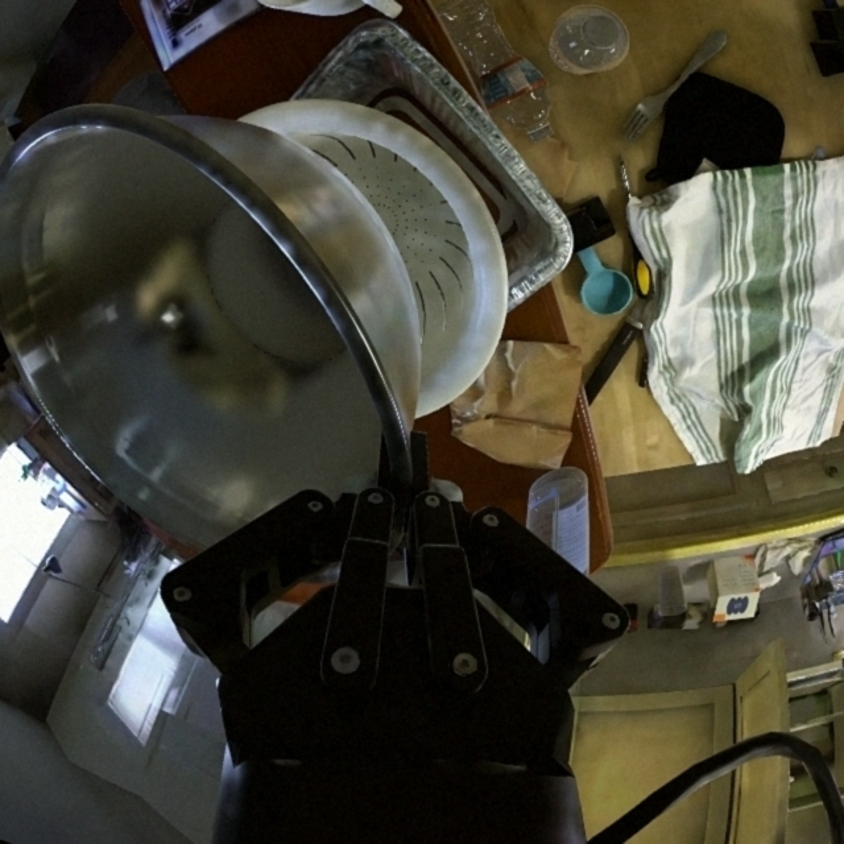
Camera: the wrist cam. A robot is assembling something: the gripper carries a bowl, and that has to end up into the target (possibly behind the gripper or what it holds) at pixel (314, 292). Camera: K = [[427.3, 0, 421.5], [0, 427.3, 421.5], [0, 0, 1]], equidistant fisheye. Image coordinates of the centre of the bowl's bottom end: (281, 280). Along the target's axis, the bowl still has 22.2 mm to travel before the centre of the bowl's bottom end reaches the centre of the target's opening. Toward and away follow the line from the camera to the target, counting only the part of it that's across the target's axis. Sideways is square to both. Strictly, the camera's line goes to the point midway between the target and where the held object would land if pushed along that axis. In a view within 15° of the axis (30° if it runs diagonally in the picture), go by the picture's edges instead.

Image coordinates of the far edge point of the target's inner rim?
(239, 370)
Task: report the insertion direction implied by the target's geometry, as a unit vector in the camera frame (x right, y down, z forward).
[0.22, -0.70, 0.68]
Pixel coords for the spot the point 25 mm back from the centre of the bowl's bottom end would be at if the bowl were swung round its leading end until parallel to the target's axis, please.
(262, 299)
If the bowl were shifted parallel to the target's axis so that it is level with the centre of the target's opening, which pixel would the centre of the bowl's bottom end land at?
(296, 265)
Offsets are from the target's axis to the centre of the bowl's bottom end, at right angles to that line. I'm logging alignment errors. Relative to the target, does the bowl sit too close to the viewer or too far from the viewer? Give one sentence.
It sits too close to the viewer.
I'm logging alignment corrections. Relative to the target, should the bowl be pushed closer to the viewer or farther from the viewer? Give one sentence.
It should be pushed farther from the viewer.
